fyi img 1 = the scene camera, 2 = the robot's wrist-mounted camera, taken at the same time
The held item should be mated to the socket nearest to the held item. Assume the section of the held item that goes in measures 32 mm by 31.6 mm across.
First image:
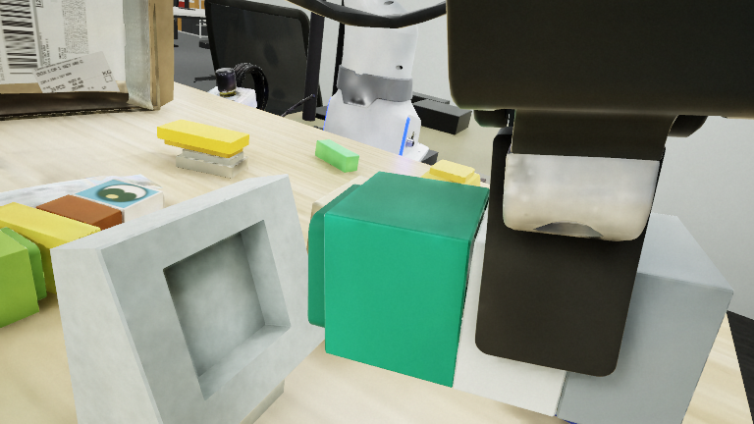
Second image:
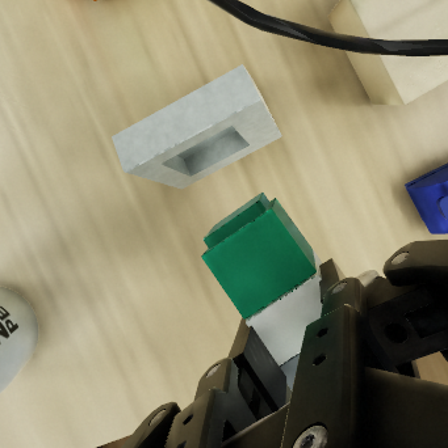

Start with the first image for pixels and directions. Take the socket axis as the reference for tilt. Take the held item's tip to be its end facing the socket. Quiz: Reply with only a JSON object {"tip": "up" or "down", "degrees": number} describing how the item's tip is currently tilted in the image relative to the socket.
{"tip": "up", "degrees": 11}
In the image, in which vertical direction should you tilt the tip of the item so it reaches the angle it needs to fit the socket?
Down
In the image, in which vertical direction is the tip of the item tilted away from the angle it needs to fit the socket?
Up
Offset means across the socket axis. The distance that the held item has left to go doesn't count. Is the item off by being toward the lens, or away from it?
Toward the lens, 3.6 mm.
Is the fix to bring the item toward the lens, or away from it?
Away from the lens, 3.6 mm.
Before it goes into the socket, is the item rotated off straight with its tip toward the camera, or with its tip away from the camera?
It's rotated with its tip toward the camera.
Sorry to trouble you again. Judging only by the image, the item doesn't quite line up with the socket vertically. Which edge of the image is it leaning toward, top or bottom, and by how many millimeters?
Top, 13.5 mm
